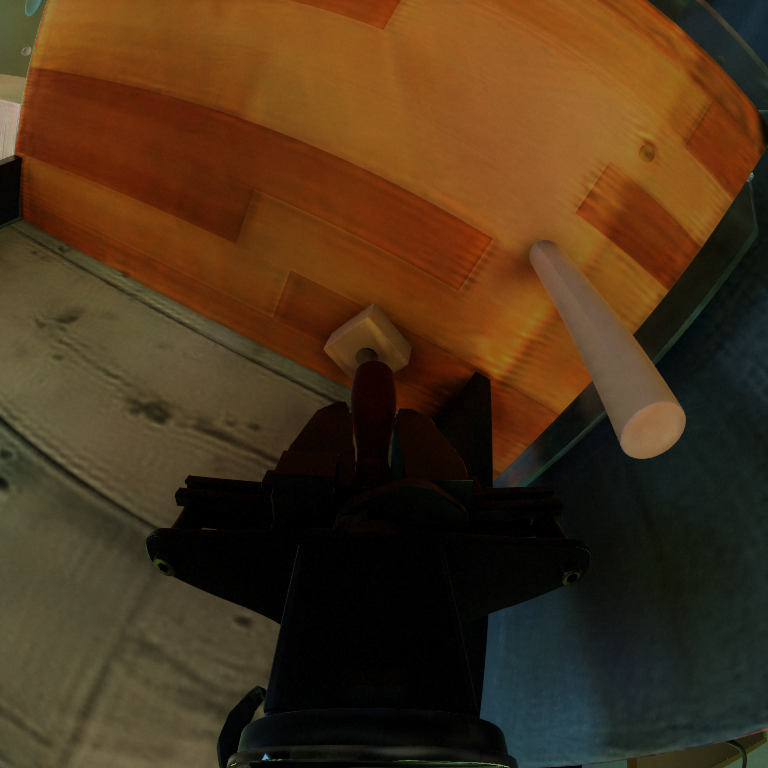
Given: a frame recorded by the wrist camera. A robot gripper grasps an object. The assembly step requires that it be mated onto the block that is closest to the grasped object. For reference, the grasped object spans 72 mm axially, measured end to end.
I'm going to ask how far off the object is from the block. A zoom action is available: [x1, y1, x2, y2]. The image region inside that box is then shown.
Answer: [290, 260, 510, 480]
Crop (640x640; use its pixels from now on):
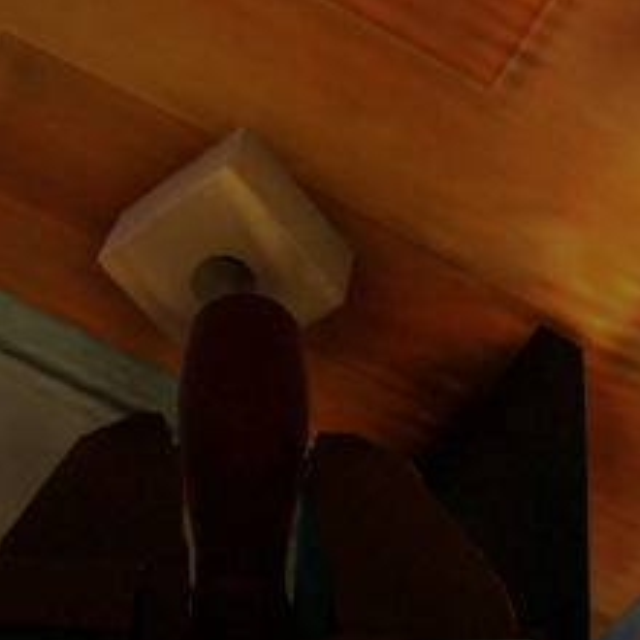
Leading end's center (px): [244, 340]
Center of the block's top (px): [218, 281]
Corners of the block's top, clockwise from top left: [93, 259], [226, 164], [347, 304], [211, 385]
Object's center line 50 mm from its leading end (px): [239, 589]
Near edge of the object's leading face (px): [260, 292]
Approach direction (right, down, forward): [0.16, -0.57, 0.81]
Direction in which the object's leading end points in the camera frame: [-0.01, -0.59, 0.81]

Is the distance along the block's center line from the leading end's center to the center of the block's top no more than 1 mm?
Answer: No
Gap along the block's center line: 16.2 mm
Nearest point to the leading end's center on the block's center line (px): [197, 337]
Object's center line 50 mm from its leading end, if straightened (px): [168, 581]

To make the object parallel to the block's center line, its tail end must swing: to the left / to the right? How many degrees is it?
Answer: Left, 9°

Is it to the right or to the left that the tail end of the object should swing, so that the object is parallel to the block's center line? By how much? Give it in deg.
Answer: Left, 9°

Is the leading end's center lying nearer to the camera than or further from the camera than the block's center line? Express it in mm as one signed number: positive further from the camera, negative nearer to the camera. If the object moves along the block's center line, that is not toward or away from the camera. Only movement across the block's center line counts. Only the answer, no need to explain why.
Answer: -2.3

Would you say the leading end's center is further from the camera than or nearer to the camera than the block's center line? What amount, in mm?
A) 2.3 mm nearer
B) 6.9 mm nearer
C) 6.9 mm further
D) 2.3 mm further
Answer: A
